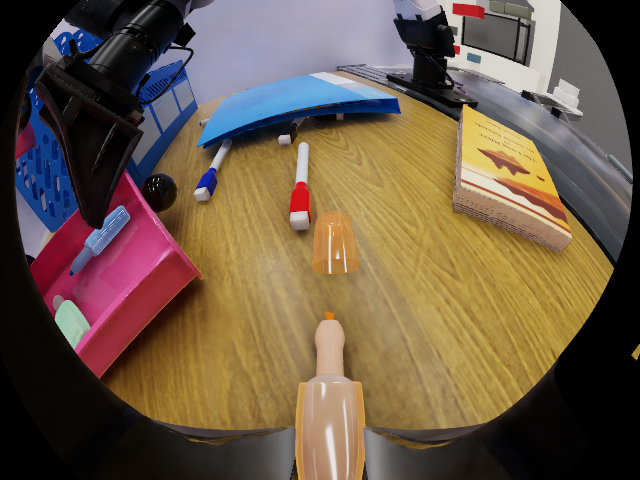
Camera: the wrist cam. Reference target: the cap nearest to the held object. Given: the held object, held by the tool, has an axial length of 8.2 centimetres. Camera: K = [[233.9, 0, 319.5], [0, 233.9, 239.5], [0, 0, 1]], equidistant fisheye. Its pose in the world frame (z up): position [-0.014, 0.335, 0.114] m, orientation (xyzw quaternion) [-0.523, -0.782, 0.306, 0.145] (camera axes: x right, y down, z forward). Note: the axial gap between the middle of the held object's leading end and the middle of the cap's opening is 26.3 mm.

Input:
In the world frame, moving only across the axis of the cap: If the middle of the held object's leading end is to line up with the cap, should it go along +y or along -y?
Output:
+y
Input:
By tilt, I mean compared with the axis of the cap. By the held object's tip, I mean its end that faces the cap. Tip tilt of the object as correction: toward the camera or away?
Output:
As correction, the tip should be tilted 2° toward the camera.
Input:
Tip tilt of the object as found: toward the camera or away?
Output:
As found, the tip is tilted 2° away from the camera.
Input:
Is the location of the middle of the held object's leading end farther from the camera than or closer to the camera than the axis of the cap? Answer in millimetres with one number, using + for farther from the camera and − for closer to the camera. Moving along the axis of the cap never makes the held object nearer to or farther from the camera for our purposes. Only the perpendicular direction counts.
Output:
-2.7
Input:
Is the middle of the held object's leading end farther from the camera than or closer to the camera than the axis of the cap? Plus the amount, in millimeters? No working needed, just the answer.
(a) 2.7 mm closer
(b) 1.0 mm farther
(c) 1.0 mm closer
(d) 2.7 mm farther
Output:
a
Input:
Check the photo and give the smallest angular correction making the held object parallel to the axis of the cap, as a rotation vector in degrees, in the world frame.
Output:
[-1, 2, 1]
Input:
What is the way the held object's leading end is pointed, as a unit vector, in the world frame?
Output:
[-0.91, -0.41, -0.03]
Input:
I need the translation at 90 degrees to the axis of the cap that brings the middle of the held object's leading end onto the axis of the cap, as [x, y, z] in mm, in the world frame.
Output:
[-1.7, 3.7, -2.8]
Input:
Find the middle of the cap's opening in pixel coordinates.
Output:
[335, 266]
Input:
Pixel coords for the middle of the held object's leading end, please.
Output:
[329, 311]
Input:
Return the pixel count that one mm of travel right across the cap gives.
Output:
1.9
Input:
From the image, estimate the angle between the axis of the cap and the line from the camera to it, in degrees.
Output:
58
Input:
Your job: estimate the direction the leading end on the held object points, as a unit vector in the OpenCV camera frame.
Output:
[0.01, -0.76, 0.66]
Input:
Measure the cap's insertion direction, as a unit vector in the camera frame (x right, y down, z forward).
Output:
[-0.01, -0.78, 0.63]
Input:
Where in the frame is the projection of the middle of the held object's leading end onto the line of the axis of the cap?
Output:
[338, 313]
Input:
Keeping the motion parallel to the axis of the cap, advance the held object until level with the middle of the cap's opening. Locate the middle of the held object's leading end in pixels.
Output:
[327, 264]
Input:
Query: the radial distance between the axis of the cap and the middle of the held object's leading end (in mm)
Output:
5.0
